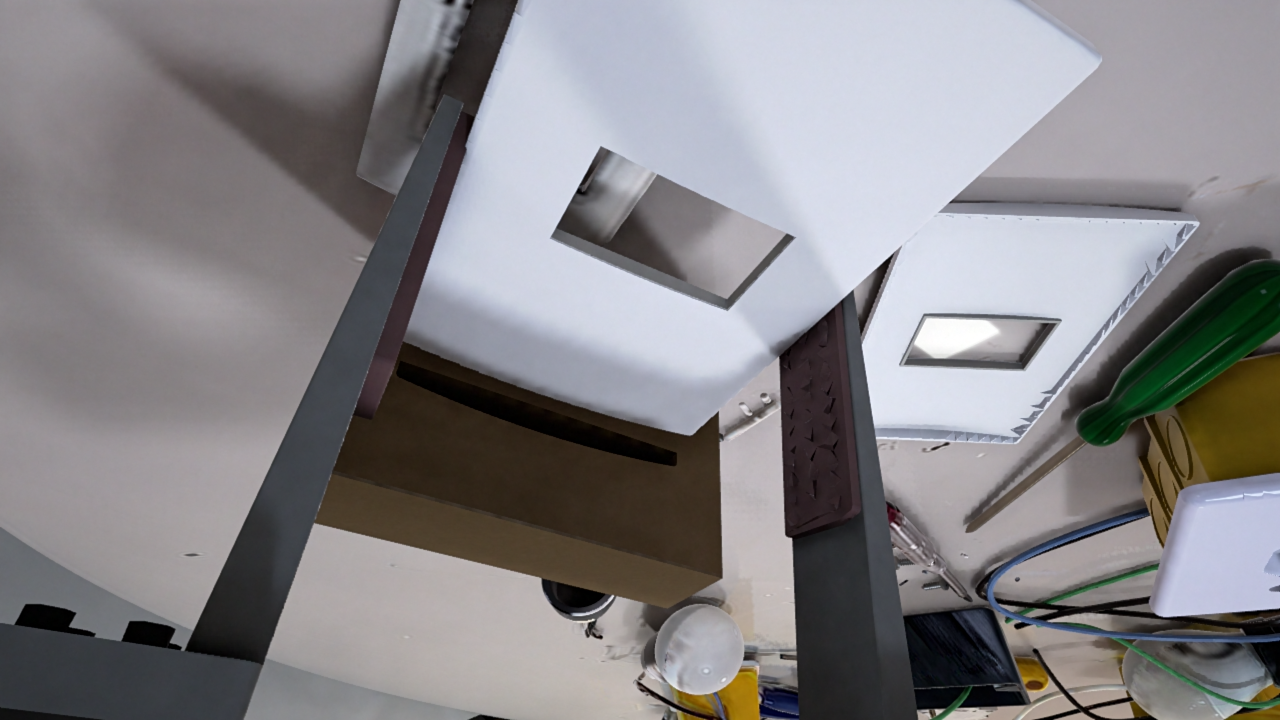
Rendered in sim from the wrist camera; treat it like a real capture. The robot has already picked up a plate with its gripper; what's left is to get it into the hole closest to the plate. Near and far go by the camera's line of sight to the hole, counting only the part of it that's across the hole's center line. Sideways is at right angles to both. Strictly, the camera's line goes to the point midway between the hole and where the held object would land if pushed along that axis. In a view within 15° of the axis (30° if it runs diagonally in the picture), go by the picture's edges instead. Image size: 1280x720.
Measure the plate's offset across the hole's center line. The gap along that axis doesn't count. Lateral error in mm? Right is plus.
-3.7 mm
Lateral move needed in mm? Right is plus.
3.7 mm
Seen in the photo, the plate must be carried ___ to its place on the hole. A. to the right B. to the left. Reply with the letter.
A
